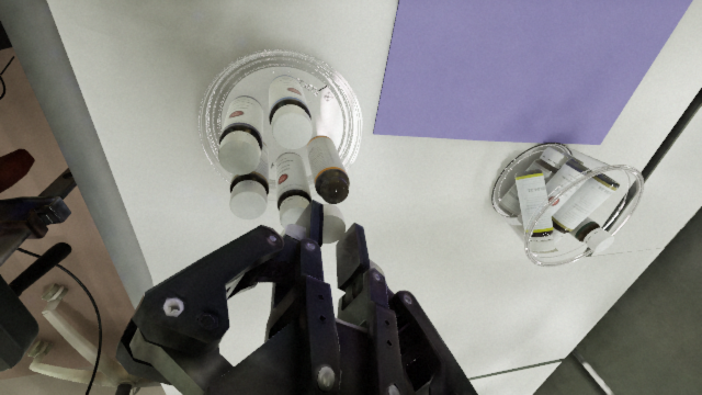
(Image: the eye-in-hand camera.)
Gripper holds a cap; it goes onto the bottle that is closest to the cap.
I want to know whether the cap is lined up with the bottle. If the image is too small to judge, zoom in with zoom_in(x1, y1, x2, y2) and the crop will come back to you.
zoom_in(280, 150, 390, 260)
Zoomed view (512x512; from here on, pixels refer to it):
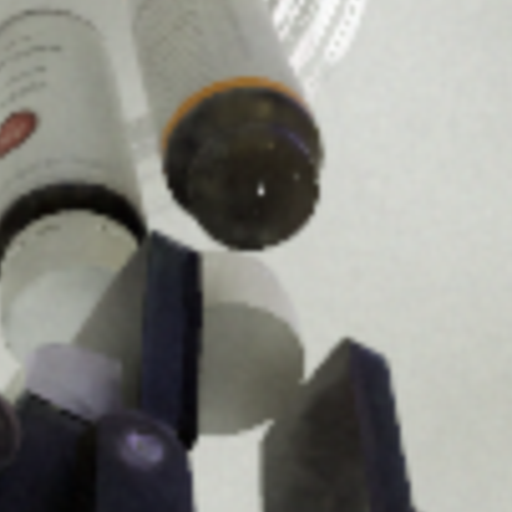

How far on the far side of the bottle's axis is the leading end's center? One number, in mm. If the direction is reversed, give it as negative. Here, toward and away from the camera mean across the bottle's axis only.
6.3

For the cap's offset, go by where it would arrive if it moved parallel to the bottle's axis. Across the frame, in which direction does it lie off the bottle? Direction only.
left

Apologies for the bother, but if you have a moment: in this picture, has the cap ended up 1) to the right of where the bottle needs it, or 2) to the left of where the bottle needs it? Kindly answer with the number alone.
2

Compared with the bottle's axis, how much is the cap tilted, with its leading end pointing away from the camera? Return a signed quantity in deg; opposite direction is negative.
5

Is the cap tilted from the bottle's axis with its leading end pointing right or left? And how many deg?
1° right

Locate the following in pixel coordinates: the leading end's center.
(213, 313)

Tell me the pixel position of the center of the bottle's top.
(256, 198)

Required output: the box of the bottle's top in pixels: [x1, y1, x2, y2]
[192, 143, 319, 251]

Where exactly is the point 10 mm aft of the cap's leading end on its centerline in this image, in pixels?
(222, 356)

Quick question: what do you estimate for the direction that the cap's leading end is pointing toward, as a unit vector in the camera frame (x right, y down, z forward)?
[-0.19, -0.50, 0.85]

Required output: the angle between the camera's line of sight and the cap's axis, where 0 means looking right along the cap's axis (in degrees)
34

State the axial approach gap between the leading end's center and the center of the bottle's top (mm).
14.2

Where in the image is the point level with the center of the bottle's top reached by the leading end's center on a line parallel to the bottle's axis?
(198, 253)
